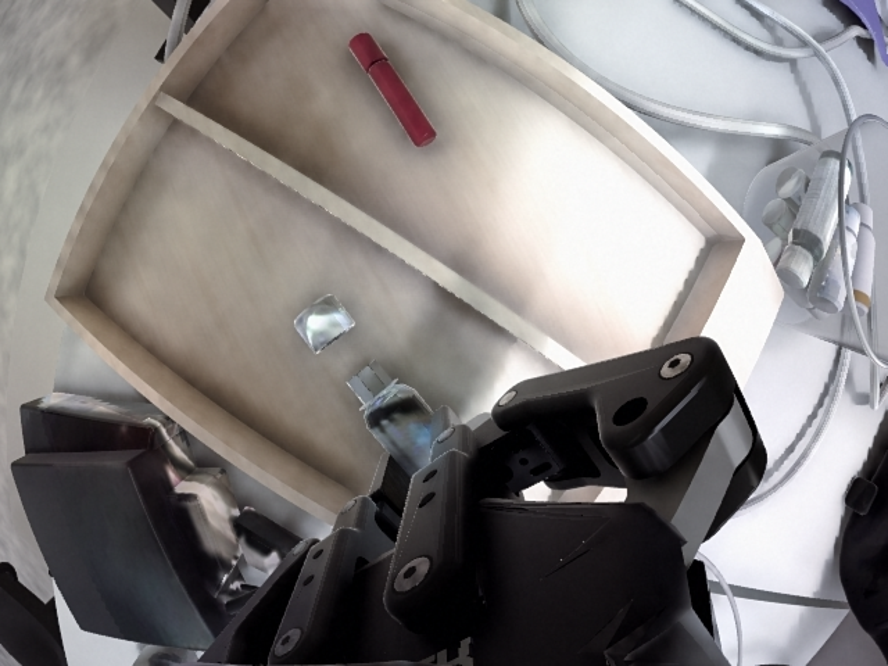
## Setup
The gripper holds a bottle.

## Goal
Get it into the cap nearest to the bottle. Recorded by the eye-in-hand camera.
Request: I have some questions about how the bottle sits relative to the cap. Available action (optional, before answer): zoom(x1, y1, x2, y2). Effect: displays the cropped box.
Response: zoom(260, 270, 480, 490)
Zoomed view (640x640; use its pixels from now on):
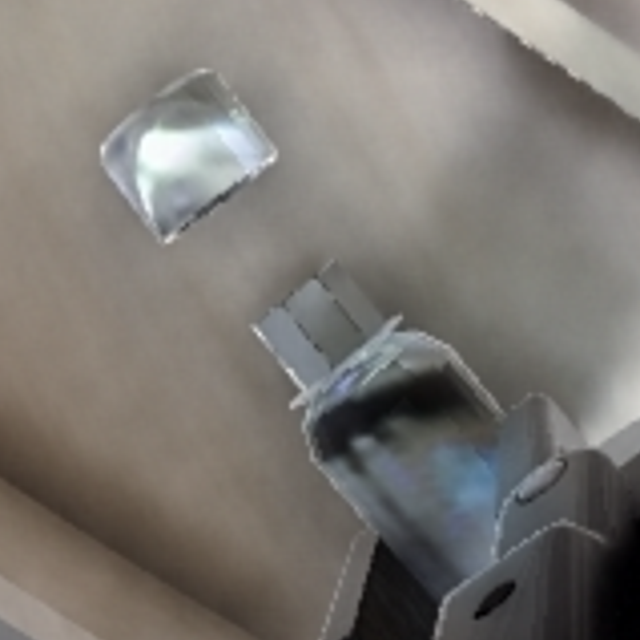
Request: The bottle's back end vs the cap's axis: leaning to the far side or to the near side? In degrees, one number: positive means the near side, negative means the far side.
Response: 1
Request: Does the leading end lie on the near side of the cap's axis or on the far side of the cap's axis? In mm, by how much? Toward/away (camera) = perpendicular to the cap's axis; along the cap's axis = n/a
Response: Unclear from this view: somewhere between 8.0 mm to the near side and 21.0 mm to the far side. A closer look or another angle would help.
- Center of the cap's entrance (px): (220, 198)
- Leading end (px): (293, 293)
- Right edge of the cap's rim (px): (270, 159)
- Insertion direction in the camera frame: [-0.61, -0.79, -0.08]
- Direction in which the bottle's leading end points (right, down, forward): [-0.62, -0.78, -0.06]
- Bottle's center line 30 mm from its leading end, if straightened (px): (447, 483)
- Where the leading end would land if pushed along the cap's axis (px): (221, 199)
